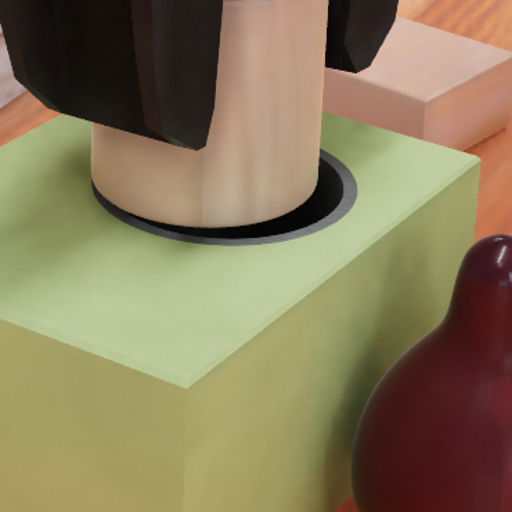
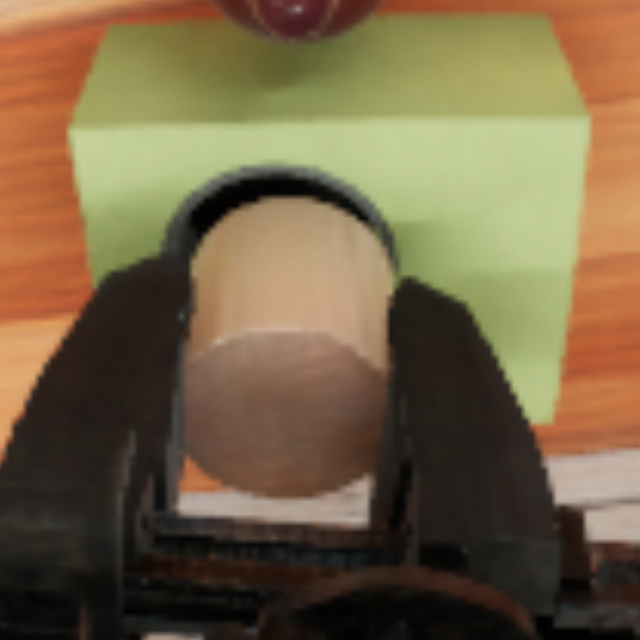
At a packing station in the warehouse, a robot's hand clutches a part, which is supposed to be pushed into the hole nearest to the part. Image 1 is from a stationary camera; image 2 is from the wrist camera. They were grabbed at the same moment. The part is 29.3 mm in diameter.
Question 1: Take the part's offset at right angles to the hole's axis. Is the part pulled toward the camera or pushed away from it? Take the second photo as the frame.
pushed

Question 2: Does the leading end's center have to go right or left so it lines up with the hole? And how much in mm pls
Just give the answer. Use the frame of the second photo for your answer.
Left, 2.0 mm

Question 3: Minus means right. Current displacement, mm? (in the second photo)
-2.0 mm
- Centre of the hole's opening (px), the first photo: (225, 183)
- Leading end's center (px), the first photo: (204, 177)
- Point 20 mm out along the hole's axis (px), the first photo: (230, 40)
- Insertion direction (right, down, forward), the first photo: [-0.05, 0.92, 0.40]
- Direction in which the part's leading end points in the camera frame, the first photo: [-0.05, 0.92, 0.40]
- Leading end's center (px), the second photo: (291, 282)
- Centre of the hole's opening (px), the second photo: (278, 266)
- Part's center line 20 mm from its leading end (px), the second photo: (286, 369)
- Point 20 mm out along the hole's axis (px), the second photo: (272, 353)
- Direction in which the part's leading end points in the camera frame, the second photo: [0.16, -0.62, 0.77]
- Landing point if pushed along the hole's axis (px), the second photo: (291, 278)
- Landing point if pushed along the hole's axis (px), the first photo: (204, 183)
